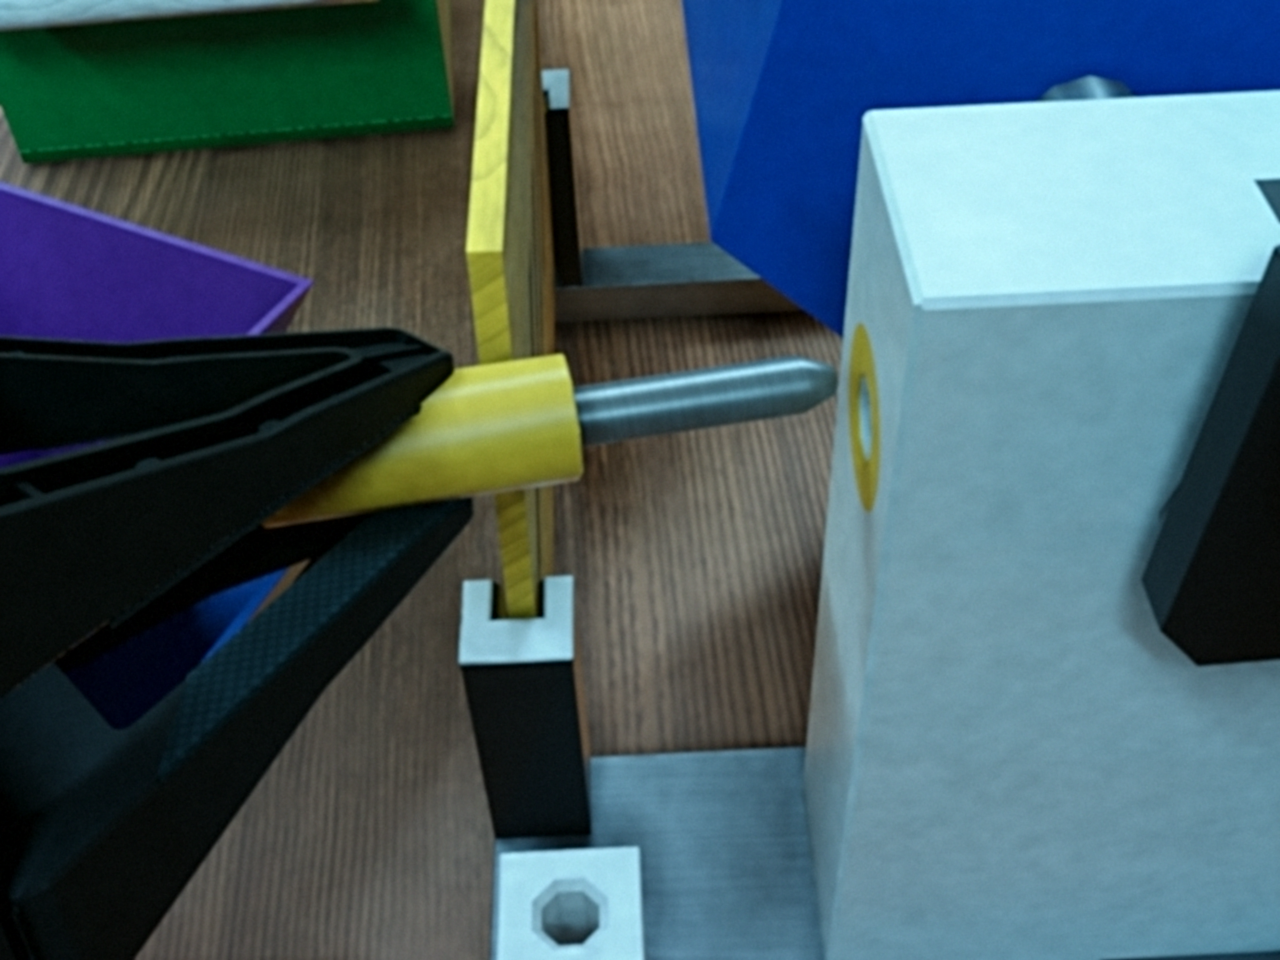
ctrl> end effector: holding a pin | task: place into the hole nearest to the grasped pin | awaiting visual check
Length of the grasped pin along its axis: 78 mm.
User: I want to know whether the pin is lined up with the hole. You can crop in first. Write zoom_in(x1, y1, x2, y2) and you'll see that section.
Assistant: zoom_in(610, 190, 910, 490)
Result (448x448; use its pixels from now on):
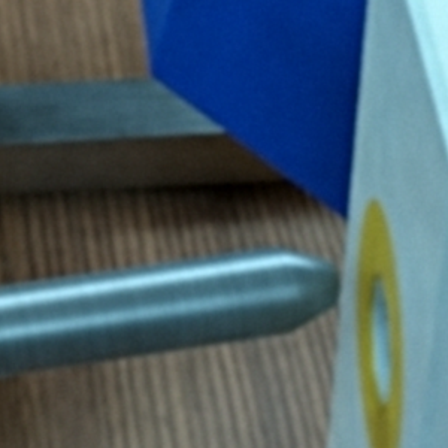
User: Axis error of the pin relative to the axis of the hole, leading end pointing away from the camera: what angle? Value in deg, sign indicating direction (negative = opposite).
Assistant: 7
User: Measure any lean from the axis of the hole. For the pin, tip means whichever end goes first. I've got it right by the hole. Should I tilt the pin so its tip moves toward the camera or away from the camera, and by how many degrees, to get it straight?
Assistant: Tip toward the camera, 7°
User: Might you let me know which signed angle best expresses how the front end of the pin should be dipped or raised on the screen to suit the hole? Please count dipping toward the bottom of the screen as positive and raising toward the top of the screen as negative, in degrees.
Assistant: +5°
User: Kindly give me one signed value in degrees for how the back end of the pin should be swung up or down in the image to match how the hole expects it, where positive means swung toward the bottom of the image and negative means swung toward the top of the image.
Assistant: -5°
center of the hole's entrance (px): (378, 340)
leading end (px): (335, 283)
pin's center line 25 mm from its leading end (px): (66, 322)
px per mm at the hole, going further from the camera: 1.8
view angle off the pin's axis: 74 degrees
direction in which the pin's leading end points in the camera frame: [0.98, -0.15, 0.13]
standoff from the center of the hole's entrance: 0.0038 m
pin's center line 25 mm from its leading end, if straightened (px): (61, 297)
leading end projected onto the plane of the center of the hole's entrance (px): (377, 281)
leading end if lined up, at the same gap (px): (337, 342)
